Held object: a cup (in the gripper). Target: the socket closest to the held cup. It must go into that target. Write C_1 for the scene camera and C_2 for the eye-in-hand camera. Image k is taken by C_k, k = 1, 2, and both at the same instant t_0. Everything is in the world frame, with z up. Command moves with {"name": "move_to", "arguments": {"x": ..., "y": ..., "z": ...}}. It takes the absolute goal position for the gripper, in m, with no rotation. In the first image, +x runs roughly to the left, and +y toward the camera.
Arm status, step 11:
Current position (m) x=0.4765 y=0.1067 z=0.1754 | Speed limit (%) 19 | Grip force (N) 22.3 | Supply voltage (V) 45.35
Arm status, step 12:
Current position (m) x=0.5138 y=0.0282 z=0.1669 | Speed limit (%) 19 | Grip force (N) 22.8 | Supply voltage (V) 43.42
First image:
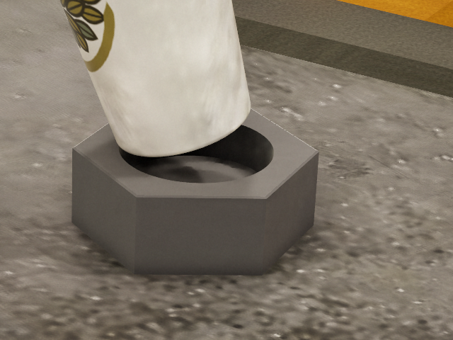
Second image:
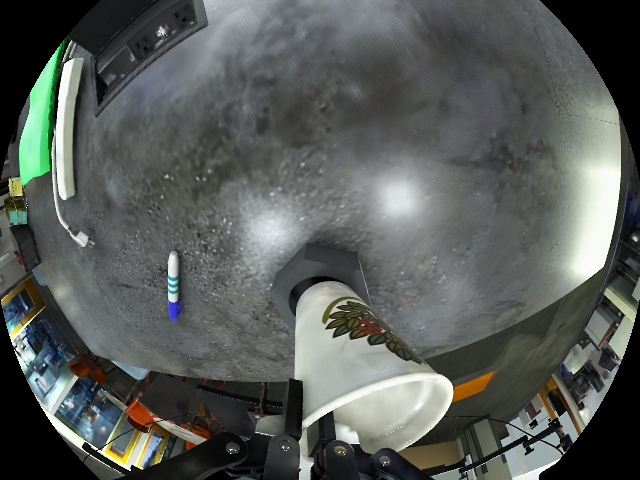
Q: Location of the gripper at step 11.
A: x=0.4765 y=0.1067 z=0.1754
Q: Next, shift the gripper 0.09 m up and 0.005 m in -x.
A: {"name": "move_to", "arguments": {"x": 0.5088, "y": 0.0282, "z": 0.2569}}
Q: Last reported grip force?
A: 22.8 N
